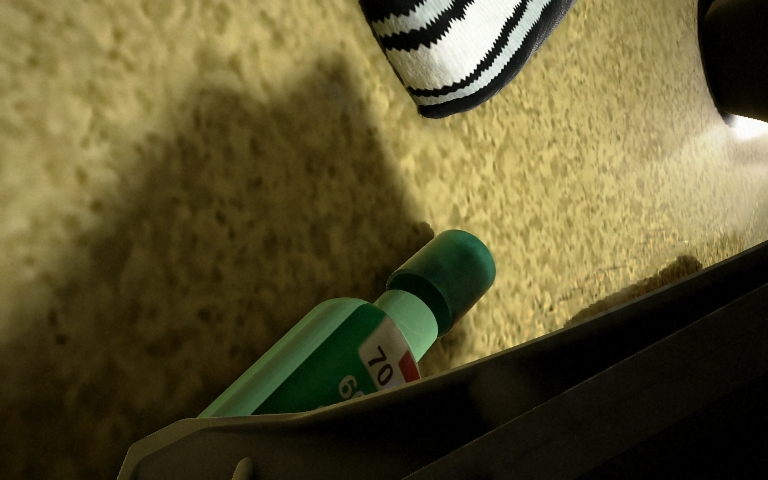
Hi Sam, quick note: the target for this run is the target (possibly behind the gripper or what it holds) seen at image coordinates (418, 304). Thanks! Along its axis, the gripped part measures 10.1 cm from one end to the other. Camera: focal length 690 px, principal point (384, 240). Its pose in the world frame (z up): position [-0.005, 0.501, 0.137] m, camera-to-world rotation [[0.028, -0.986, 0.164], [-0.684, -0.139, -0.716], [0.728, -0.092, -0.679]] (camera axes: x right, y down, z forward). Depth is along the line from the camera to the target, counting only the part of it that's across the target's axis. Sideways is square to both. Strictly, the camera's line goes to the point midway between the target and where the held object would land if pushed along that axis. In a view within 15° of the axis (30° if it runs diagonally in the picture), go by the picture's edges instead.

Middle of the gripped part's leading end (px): (407, 319)
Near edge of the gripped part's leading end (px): (424, 302)
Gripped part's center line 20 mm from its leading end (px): (366, 364)
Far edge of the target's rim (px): (401, 320)
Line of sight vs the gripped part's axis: 49.3°
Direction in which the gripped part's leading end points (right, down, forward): [0.53, -0.49, 0.69]
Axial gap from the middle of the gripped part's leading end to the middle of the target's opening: 4.8 mm
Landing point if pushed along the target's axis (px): (416, 309)
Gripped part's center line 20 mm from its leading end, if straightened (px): (363, 361)
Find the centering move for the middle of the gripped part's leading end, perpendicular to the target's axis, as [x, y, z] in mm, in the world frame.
[1.2, 0.9, 1.3]
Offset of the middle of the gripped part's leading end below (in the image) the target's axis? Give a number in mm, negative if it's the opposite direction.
0.7
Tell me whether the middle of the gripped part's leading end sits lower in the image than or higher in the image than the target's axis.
Lower
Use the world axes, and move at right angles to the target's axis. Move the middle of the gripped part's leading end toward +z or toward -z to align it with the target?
+z
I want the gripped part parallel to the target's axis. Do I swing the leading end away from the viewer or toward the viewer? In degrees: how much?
1.2° toward
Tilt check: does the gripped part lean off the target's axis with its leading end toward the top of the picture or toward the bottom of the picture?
Up
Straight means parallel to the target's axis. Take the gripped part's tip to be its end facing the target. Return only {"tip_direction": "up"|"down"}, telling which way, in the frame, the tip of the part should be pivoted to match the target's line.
{"tip_direction": "down"}
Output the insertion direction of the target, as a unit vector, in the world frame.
[0.58, -0.82, 0.01]
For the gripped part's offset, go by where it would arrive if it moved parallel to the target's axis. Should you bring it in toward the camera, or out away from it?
In toward the camera
